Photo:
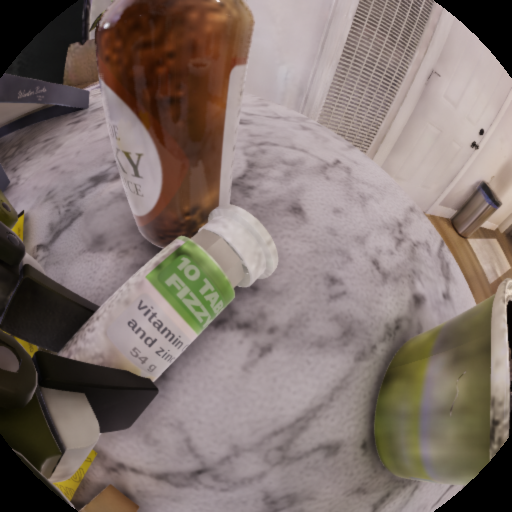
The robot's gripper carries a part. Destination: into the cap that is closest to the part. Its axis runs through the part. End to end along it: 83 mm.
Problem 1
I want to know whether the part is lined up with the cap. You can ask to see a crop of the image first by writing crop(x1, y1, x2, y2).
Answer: crop(50, 130, 300, 380)
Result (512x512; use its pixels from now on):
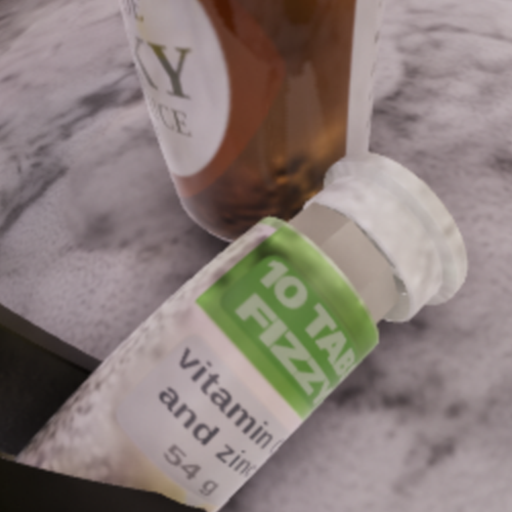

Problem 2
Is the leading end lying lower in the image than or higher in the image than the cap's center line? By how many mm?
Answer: 1.8 mm higher

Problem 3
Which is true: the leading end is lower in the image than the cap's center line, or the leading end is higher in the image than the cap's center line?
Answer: higher
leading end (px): (349, 256)
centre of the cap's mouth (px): (353, 265)
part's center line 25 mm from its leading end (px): (245, 352)
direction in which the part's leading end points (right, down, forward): [0.62, -0.62, 0.48]

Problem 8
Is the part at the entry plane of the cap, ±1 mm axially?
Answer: yes
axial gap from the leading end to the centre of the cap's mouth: 0.2 mm
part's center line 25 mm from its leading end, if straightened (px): (244, 351)
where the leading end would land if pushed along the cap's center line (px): (349, 255)
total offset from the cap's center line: 2.6 mm
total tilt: 1°
